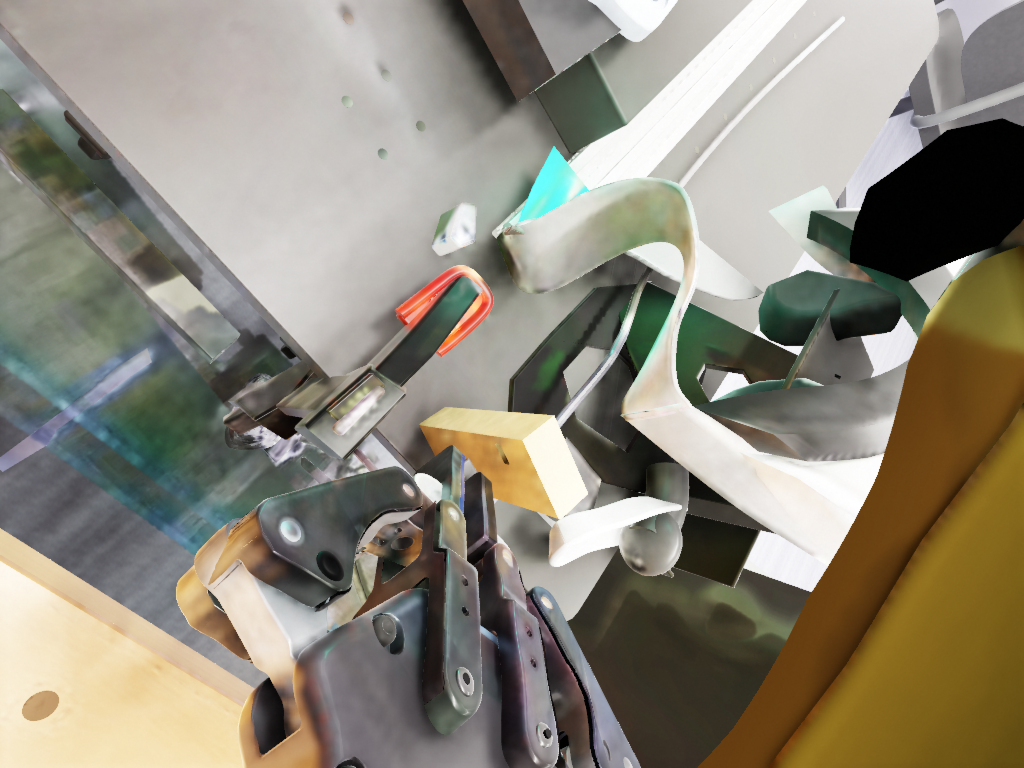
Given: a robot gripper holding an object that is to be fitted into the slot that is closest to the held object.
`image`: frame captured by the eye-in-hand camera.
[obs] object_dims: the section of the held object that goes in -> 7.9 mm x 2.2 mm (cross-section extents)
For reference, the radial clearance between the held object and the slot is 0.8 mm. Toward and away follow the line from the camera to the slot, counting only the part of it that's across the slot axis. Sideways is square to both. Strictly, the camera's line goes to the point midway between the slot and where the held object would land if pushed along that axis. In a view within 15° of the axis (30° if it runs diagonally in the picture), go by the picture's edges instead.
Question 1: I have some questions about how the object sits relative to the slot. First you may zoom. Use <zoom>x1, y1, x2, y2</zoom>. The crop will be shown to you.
<zoom>440, 410, 540, 510</zoom>
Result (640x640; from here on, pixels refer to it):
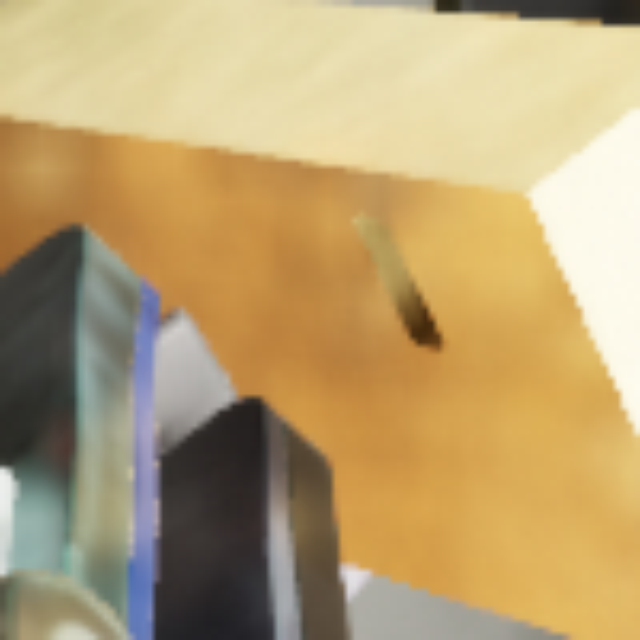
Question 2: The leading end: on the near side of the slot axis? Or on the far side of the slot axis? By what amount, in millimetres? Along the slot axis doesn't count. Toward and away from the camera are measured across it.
Far side, 8.2 mm
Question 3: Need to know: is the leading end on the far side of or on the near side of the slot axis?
Far side
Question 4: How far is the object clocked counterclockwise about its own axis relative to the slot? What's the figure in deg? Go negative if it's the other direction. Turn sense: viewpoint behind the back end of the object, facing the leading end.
0.5
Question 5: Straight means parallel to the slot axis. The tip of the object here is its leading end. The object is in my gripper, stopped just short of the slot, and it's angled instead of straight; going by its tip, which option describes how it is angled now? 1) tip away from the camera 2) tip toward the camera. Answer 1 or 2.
2
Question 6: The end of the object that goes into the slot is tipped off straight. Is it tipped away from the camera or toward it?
toward
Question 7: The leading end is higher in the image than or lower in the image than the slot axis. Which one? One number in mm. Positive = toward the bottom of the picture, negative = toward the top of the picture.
-3.4
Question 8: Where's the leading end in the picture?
(214, 356)
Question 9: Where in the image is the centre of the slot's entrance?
(399, 283)
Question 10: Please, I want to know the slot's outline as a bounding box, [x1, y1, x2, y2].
[354, 216, 443, 349]
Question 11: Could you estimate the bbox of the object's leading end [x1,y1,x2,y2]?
[178, 301, 251, 411]
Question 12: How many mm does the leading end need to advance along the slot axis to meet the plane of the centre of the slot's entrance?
9.1 mm
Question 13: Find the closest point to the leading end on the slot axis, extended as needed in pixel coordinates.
(290, 368)
